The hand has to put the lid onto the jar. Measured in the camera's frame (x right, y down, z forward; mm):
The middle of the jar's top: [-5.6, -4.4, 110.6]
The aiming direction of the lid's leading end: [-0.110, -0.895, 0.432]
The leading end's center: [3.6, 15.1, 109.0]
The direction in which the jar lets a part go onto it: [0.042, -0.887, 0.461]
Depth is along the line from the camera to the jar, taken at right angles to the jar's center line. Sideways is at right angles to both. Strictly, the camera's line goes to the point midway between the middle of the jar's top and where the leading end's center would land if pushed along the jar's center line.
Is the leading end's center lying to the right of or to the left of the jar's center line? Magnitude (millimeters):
Right, 10.1 mm
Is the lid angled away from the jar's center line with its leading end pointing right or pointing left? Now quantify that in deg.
Left, 9°
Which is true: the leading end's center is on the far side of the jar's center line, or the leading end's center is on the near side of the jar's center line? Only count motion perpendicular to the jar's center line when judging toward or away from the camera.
Far side
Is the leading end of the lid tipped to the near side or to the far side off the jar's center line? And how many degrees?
Near side, 1°
